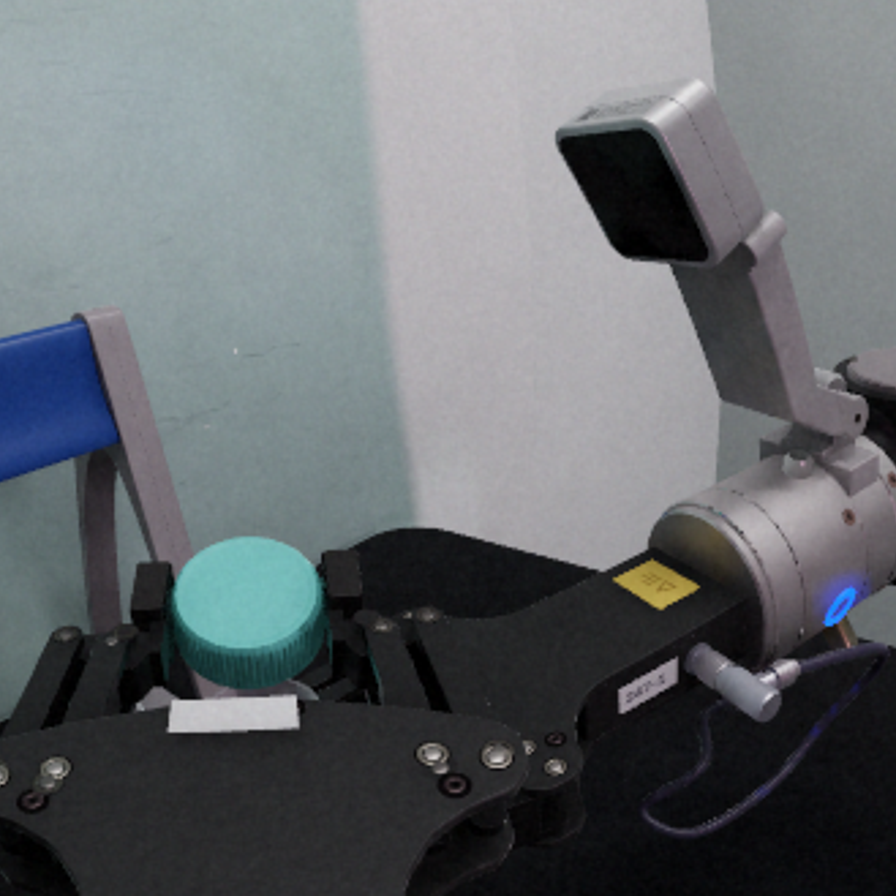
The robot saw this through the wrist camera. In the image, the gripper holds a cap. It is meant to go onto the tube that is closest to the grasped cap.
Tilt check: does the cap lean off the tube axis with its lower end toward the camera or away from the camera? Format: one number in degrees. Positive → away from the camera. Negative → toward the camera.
24

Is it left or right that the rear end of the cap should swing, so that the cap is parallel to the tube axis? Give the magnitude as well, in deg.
left, 1°

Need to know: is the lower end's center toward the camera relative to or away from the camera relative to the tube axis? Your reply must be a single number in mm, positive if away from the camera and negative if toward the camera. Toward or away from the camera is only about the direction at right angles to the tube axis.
5.3

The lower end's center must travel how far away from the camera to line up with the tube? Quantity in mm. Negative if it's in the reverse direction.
-5.3
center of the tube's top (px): (260,710)
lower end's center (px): (250,626)
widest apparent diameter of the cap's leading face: 149 px
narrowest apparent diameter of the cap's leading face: 120 px
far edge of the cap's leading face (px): (242,570)
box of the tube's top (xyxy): [201, 677, 319, 747]
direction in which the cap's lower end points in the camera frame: [0.03, 0.73, 0.68]

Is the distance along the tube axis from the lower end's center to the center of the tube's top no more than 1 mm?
no
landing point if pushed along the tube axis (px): (260,697)
